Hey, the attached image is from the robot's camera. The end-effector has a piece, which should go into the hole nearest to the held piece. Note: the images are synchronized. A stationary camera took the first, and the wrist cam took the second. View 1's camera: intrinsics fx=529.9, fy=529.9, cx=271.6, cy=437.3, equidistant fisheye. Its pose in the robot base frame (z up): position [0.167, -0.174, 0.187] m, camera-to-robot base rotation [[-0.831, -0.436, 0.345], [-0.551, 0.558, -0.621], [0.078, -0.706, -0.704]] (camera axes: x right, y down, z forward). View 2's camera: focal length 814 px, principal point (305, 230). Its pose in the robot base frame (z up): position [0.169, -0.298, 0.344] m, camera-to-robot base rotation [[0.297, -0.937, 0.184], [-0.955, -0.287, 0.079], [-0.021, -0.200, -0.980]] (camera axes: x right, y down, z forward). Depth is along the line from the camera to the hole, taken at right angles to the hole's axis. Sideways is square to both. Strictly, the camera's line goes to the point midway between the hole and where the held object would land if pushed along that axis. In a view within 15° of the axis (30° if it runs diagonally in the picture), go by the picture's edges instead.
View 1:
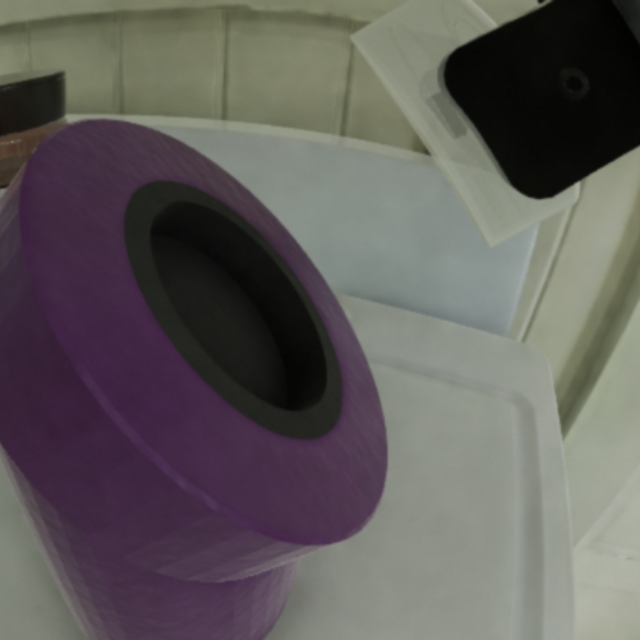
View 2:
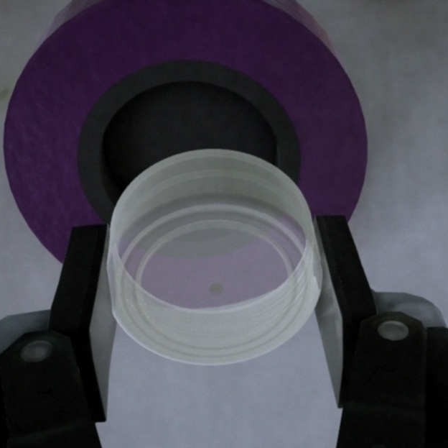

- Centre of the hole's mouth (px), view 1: (248, 298)
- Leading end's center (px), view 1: (423, 140)
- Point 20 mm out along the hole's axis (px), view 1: (332, 238)
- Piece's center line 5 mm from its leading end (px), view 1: (448, 126)
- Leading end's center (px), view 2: (212, 236)
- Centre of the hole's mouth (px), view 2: (190, 166)
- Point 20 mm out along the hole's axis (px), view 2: (190, 203)
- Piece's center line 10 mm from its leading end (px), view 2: (214, 264)
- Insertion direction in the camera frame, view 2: [-0.11, -0.52, 0.84]
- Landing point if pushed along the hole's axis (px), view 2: (210, 149)
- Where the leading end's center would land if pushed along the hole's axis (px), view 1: (240, 271)
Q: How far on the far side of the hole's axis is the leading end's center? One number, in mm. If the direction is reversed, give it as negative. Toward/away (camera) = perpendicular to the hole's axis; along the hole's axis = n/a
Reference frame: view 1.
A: 5
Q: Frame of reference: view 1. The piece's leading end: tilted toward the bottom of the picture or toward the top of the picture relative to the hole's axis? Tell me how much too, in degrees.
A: 3° up
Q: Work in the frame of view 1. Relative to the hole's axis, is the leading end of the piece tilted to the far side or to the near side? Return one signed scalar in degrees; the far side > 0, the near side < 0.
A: -1
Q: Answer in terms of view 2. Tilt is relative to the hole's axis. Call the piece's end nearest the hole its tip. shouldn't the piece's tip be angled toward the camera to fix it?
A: no
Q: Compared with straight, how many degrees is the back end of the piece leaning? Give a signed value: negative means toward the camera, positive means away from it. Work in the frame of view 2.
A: +3°
